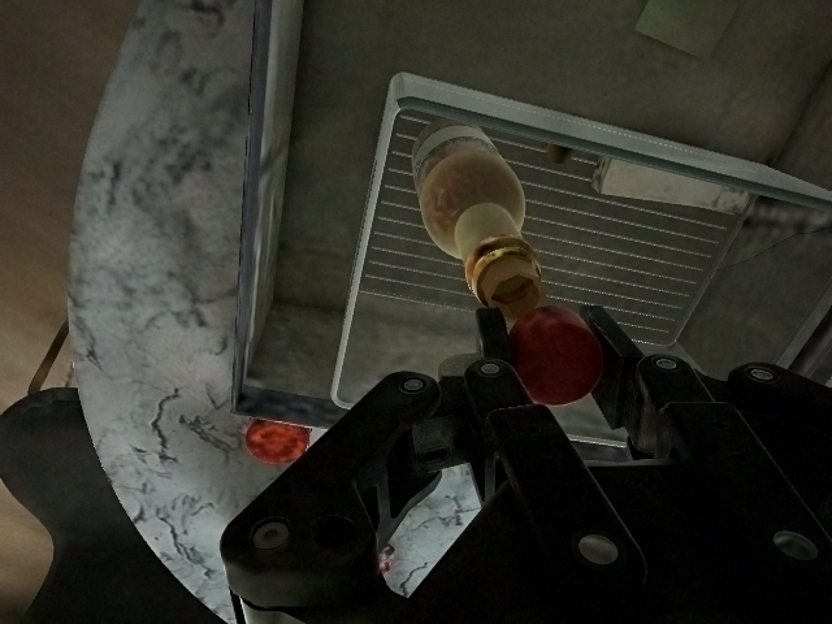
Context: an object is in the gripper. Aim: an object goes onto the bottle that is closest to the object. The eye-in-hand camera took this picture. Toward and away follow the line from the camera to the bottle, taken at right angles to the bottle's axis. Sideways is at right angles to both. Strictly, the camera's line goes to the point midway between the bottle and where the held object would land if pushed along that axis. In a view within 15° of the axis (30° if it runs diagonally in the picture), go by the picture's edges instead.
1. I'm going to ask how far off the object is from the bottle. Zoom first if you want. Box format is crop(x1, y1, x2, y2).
crop(440, 250, 600, 410)
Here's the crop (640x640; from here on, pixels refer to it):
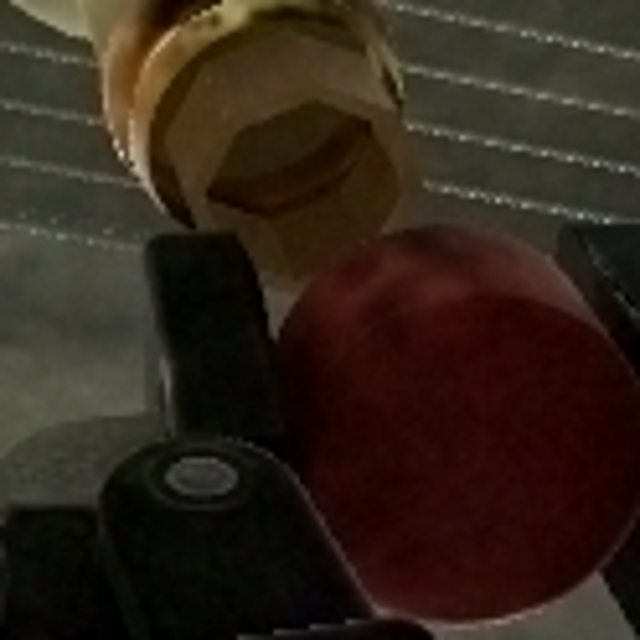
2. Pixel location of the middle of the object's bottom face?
[431, 383]
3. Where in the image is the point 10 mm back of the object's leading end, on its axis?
[465, 445]
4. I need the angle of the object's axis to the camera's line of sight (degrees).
28
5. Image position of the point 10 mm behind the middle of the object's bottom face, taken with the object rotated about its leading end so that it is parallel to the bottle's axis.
[471, 465]
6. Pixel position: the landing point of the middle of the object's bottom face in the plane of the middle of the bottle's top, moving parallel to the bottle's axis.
[349, 217]
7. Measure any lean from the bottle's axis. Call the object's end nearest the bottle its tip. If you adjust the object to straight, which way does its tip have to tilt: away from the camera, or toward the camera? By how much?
Toward the camera, 10 degrees
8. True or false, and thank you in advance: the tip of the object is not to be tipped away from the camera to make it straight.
True
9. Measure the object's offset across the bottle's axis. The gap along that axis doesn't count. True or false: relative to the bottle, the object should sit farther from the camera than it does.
False
